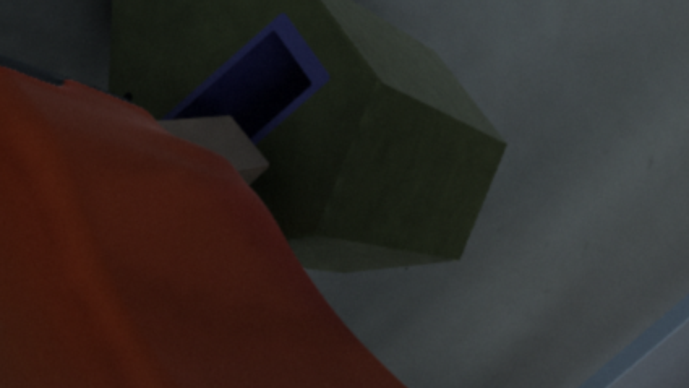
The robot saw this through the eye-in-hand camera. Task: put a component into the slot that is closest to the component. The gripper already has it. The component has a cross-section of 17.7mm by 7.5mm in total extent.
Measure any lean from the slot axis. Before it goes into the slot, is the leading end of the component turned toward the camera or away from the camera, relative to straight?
away

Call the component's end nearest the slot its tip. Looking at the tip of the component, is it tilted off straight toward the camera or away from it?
Away

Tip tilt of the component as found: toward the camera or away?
As found, the tip is tilted 8.0° away from the camera.

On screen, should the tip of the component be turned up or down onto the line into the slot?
down

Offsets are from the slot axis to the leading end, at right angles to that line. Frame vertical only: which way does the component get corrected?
Toward the top

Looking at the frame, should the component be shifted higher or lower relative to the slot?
Higher

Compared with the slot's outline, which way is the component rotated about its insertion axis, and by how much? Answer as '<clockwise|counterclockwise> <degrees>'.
counterclockwise 1.8
